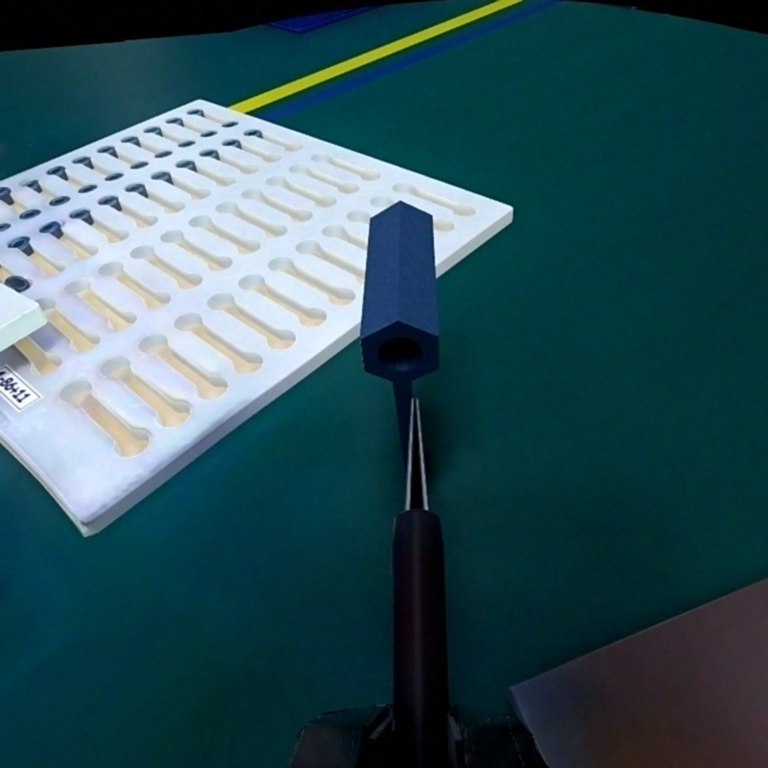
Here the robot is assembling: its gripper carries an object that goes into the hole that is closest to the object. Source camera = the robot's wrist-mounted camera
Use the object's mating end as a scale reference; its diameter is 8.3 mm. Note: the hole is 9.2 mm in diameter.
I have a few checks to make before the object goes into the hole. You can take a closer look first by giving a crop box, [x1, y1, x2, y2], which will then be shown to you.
[260, 270, 580, 590]
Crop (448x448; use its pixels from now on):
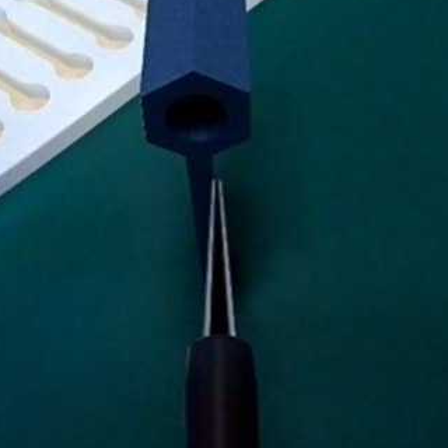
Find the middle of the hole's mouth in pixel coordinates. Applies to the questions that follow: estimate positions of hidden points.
(196, 118)
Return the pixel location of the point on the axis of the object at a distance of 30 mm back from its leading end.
(221, 405)
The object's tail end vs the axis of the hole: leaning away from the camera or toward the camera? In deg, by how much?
away, 18°
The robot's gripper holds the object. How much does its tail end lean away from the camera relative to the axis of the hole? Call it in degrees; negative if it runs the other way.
18
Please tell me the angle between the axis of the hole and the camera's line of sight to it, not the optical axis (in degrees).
42°
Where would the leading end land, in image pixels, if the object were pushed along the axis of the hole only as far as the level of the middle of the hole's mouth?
(216, 115)
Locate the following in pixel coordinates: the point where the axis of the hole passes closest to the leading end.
(195, 183)
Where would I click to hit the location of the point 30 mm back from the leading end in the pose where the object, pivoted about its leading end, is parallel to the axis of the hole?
(219, 375)
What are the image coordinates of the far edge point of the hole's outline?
(196, 141)
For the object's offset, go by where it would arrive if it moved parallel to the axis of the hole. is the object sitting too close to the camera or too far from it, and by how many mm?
too close to the camera, 1 mm
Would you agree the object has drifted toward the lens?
Yes
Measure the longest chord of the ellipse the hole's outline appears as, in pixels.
62 px
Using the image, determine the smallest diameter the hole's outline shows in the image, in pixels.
46 px
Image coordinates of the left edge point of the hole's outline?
(165, 118)
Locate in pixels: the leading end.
(217, 180)
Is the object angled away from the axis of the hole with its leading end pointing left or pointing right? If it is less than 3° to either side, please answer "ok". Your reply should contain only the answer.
ok
